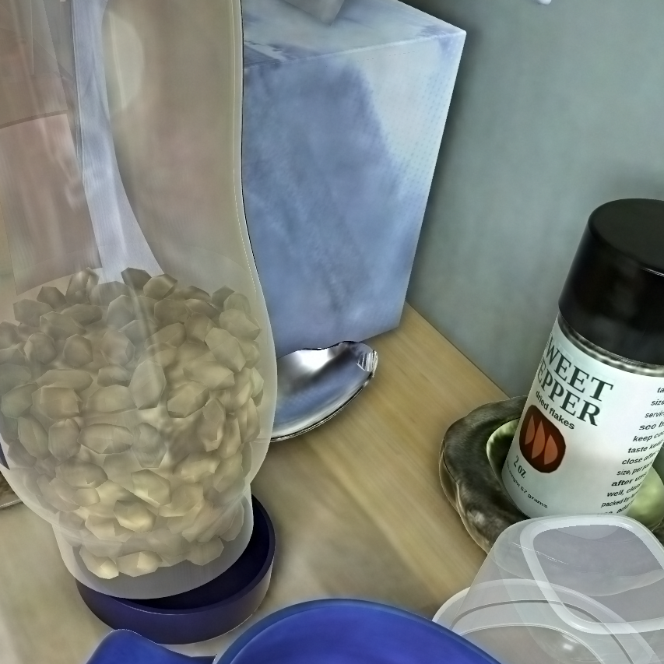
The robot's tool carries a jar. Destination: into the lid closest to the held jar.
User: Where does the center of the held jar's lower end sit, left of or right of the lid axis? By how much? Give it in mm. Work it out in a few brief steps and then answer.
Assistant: Lower end at (157, 529), lid at (175, 534)
Gap along the axis ≈ 7.6 mm
Pushed straight in, it lands at (157, 545)
Its miss has a component of 18.2 px left
Scale that way ≈ 3.11 px/mm
Offset = 18.2 / 3.11 = 5.9 mm
So: left, 5.9 mm
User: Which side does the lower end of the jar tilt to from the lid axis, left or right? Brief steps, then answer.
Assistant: Lower end at (157, 529)
50 mm back along its center line: (132, 396)
If it were straight, that would be at (160, 406)
The difference has a component of 28.8 px left
At about 3.61 px/mm, that's 28.8 / 3.61 = 8.0 mm
Its top leans asin(8.0 / 50) = 9° that way, so its lower end points right
So: right
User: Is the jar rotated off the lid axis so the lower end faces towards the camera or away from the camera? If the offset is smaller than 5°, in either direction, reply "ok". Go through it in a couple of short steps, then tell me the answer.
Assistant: If it were straight, the jar would be seen about 43° from end-on
It's seen about 50° from end-on
Its top leans 50 - 43 = 7° away from the camera, so its lower end points towards the camera
So: towards
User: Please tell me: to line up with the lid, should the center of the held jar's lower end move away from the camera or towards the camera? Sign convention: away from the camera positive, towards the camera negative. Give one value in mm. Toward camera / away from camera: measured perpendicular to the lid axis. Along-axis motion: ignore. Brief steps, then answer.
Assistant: Lower end at (157, 529), lid at (175, 534)
Gap along the axis ≈ 7.6 mm
Pushed straight in, it lands at (157, 545)
Its miss has a component of 11.8 px towards the camera
Scale that way ≈ 2.29 px/mm
Offset = 11.8 / 2.29 = 5.2 mm
So: 5.2
